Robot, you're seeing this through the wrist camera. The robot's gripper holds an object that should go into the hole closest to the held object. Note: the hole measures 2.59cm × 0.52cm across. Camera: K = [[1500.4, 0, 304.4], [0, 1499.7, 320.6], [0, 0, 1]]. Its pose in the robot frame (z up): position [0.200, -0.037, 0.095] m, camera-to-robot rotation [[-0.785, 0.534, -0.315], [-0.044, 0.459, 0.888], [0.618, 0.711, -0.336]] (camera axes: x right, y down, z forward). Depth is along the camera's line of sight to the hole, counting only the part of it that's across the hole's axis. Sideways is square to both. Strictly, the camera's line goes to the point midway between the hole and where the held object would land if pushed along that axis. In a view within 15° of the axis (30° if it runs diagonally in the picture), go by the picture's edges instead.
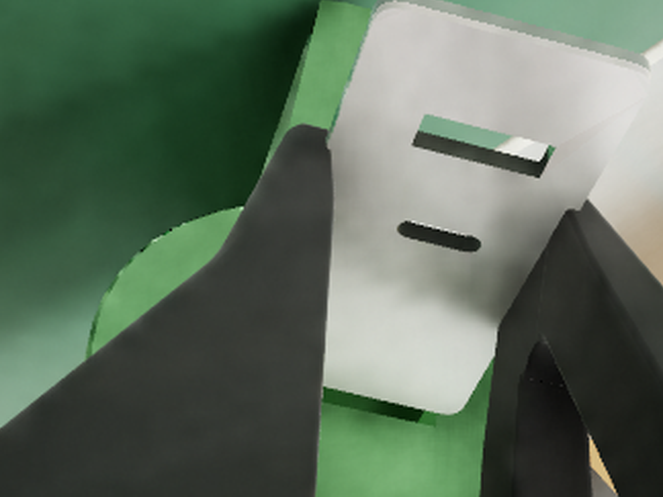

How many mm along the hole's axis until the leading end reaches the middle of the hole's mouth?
2.7 mm
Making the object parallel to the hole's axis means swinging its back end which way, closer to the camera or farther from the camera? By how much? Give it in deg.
farther, 1°
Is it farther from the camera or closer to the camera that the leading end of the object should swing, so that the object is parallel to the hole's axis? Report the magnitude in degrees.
closer, 1°
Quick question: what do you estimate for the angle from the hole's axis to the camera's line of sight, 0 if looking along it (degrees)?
37°
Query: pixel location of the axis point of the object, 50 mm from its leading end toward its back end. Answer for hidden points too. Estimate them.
x=517, y=38
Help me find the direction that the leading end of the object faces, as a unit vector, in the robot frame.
[0.24, 0.97, 0.00]
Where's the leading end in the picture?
x=353, y=385
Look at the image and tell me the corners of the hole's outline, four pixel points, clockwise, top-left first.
x=205, y=335, x=438, y=387, x=436, y=427, x=198, y=375
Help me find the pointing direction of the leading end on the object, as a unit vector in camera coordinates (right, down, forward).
[-0.23, 0.58, 0.78]
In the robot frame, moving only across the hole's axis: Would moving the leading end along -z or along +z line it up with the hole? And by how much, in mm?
-z, 3.2 mm
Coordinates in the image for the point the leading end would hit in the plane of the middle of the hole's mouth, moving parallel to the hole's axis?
x=346, y=399
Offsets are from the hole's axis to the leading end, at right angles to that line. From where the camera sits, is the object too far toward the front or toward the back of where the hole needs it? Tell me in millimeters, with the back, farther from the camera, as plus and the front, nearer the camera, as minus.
-0.7 mm
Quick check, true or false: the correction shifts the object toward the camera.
False
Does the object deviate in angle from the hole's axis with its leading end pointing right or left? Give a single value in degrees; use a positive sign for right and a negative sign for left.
1
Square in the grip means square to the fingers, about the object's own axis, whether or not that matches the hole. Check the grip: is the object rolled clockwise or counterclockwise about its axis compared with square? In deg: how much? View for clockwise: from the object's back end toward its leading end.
0°
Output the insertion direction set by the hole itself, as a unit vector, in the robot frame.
[0.26, 0.97, 0.00]
